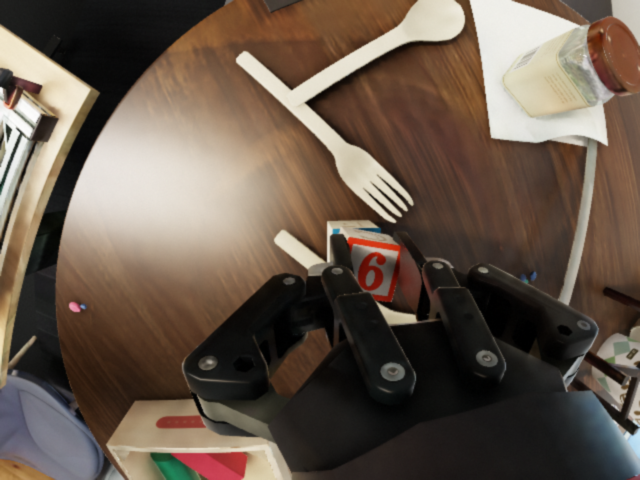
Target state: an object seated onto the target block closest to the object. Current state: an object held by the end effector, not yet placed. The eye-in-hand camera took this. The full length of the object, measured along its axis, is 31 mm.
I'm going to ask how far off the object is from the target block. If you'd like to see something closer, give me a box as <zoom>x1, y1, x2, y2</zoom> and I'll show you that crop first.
<zoom>310, 200, 410, 300</zoom>
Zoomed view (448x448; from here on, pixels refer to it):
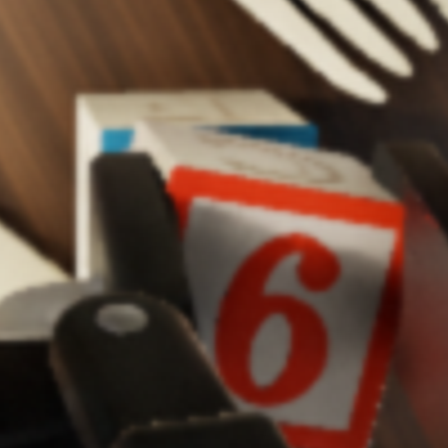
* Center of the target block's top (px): x=206, y=233
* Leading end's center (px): x=223, y=248
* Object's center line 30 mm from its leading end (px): x=268, y=317
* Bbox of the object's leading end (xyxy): [92, 116, 354, 373]
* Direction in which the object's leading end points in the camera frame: [-0.05, -0.20, 0.98]
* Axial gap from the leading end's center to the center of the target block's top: 5 mm
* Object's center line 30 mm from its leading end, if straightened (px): x=269, y=312
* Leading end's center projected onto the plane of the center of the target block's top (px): x=217, y=240
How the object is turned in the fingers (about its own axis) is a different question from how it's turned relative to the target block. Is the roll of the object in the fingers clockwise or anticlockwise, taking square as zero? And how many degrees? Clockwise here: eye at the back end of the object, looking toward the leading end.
Clockwise, 11.7 degrees
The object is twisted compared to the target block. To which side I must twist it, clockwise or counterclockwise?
Counterclockwise
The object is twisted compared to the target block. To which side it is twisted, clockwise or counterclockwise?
Clockwise
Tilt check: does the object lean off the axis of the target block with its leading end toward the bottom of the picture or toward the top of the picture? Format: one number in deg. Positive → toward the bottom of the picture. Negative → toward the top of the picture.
-1.1
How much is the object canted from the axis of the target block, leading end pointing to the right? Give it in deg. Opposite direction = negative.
0.3
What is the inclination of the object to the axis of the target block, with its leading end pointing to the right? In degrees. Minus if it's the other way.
0.3
